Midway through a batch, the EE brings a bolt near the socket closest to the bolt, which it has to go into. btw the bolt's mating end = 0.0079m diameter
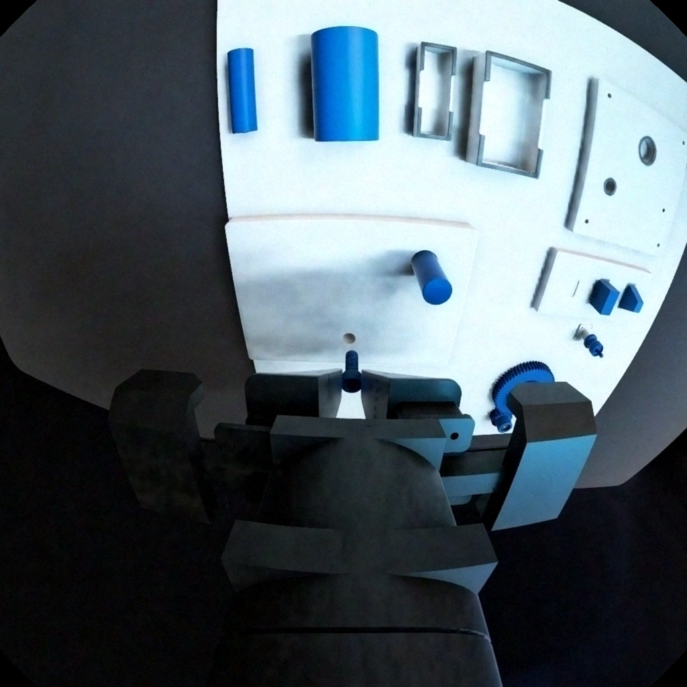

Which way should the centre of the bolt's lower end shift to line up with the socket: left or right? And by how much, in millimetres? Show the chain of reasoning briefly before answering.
Leading end at [351, 355], socket at [348, 338]
Gap along the axis ≈ 18.4 mm
Pushed straight in, it lands at [352, 337]
Its miss has a component of 3.3 px right
Scale that way ≈ 1.46 px/mm
Offset = 3.3 / 1.46 = 2.3 mm
Answer: Left, 2.3 mm
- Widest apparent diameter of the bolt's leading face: 12 px
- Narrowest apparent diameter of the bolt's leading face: 10 px
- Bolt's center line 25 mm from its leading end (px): [351, 382]
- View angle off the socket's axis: 37°
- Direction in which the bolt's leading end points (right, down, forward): [0.03, -0.61, 0.80]
